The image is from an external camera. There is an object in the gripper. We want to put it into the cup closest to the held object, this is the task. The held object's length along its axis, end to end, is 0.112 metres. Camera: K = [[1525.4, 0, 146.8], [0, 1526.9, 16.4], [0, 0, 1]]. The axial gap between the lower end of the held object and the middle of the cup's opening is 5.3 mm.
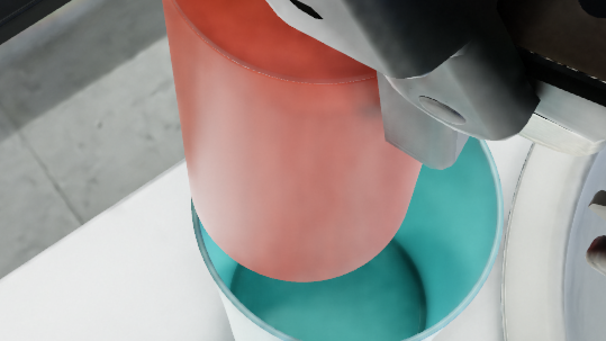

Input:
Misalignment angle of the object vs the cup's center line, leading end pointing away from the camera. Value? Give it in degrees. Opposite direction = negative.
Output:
1

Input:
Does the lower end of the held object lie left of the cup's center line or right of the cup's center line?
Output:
left

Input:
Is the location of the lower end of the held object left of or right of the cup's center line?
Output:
left

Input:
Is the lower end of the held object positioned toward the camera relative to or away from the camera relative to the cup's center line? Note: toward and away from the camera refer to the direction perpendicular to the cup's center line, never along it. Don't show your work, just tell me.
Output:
away

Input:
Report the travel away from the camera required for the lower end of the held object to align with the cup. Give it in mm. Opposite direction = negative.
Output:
-0.9

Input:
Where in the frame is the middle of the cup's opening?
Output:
[346, 199]

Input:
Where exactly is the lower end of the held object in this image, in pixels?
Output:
[299, 176]

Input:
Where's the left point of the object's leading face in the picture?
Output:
[191, 160]

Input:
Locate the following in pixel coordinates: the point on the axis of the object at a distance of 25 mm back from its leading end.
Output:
[304, 120]

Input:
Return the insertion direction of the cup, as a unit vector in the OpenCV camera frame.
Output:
[0.06, 0.42, 0.91]

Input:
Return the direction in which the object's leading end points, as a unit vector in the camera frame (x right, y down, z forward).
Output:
[0.07, 0.41, 0.91]

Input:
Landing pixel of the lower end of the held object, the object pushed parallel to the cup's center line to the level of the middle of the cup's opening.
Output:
[298, 187]

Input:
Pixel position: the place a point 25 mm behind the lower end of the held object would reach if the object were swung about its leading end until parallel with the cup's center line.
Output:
[305, 117]
